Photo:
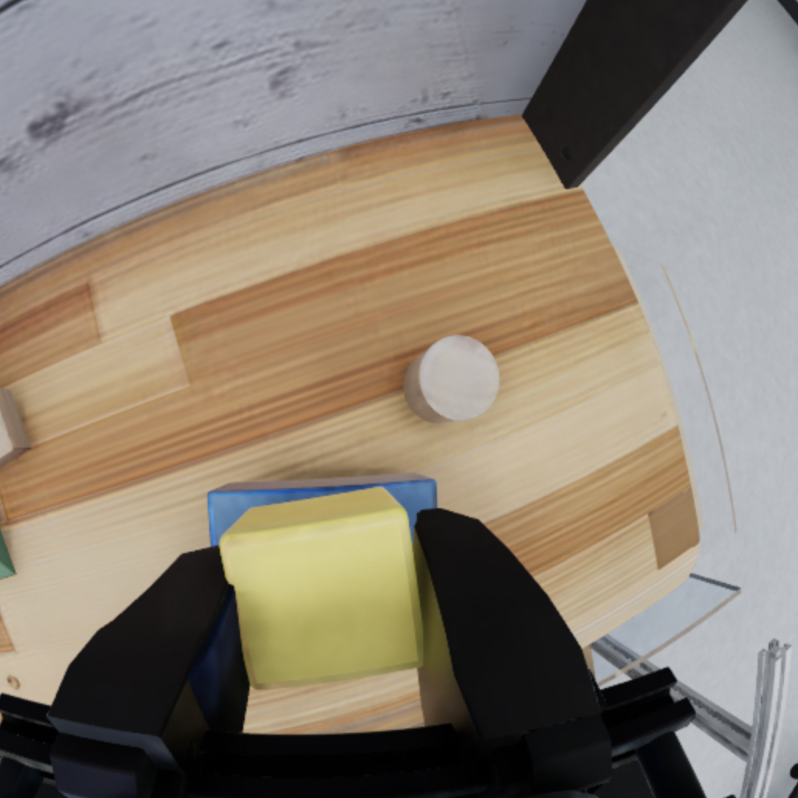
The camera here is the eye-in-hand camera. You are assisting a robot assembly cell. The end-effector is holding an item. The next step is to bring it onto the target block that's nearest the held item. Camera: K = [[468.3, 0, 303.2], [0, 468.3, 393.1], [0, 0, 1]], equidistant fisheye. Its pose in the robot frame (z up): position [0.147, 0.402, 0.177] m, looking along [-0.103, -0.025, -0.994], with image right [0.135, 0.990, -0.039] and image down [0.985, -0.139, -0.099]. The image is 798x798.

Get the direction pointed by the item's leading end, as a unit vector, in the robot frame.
[-0.02, 0.02, -1.00]

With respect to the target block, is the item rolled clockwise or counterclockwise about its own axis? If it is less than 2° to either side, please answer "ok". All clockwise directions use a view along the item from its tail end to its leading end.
counterclockwise

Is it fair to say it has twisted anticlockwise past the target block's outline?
Yes

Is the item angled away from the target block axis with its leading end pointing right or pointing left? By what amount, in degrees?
0.7° right

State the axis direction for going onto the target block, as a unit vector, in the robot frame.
[0.00, 0.00, -1.00]

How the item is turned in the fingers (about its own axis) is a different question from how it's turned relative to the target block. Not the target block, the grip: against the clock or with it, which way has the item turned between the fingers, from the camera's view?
against

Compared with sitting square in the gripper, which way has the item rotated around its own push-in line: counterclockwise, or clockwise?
It has rotated counterclockwise, by 6.8 degrees.

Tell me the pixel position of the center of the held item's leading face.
(326,560)

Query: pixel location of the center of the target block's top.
(324,541)

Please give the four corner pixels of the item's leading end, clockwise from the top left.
(247,507), (384,485), (402,607), (270,627)

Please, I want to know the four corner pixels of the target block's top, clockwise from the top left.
(205,491), (437,478), (440,583), (213,595)

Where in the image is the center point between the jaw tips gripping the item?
(330,574)

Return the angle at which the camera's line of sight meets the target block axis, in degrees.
12.4

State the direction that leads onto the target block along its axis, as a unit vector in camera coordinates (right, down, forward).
[0.04, 0.10, 0.99]

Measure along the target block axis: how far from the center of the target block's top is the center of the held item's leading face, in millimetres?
Can't tell exactly when looking along the axis: roughly 11 to 24 mm. A look from the side would settle it.

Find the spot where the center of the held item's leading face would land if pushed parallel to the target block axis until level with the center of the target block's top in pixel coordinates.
(325,542)
